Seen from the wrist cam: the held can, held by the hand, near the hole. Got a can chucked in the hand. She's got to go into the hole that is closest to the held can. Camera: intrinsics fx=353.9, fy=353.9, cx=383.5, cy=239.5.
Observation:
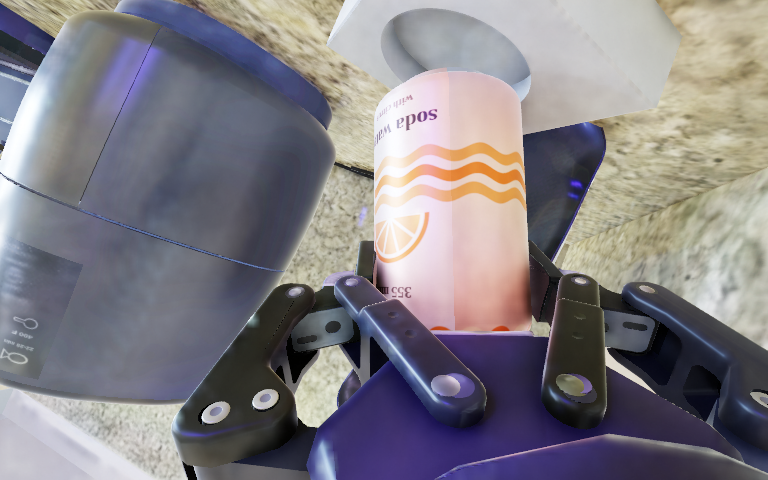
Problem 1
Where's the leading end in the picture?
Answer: [444, 96]
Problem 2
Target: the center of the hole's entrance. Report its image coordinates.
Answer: [451, 70]
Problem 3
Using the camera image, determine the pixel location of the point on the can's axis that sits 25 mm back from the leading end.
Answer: [445, 147]
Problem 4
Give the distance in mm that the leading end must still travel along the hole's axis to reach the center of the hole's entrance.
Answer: 10 mm
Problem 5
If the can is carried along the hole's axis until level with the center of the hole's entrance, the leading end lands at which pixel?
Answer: [452, 76]
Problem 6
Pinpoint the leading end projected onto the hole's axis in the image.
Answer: [443, 90]
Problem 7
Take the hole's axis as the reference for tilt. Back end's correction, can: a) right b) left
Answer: b
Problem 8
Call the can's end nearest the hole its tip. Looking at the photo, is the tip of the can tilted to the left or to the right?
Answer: To the left.
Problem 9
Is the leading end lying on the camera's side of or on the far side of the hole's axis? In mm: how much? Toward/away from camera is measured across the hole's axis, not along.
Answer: 5 mm to the far side
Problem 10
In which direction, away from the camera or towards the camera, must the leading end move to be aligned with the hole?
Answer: Towards
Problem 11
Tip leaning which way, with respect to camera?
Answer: Away from the camera.
